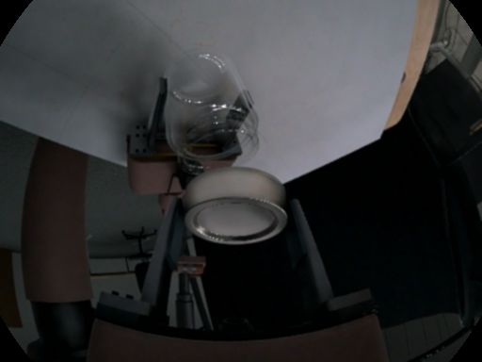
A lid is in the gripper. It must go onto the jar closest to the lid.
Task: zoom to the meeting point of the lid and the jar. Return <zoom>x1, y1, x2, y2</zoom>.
<zoom>150, 90, 340, 280</zoom>
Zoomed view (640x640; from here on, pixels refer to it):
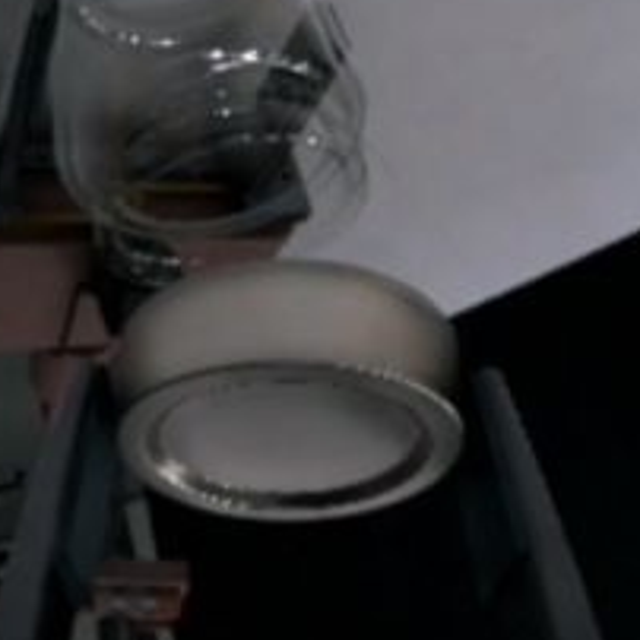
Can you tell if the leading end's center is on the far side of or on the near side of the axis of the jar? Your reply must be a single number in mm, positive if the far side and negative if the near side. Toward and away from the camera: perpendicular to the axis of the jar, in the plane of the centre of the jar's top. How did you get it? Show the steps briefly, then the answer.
Leading end at (288, 374), jar at (237, 225)
Gap along the axis ≈ 31.8 mm
Pushed straight on, it lands at (253, 248)
Its miss has a component of 26.1 px to the far side
Scale that way ≈ 2.15 px/mm
Offset = 26.1 / 2.15 = 12.1 mm
Answer: 12.1
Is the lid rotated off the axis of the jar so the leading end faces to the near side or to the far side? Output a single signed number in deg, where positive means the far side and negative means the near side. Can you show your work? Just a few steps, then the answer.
If it were straight, the lid would be seen about 74° from end-on
It's seen about 57° from end-on
Its rear end leans 74 - 57 = 17° to the near side, so its leading end points to the far side
Answer: 17
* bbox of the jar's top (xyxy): [98, 134, 370, 292]
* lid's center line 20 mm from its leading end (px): (289, 457)
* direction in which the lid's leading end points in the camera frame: [-0.02, -0.78, 0.63]
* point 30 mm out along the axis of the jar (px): (271, 352)
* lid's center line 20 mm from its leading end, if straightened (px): (314, 462)
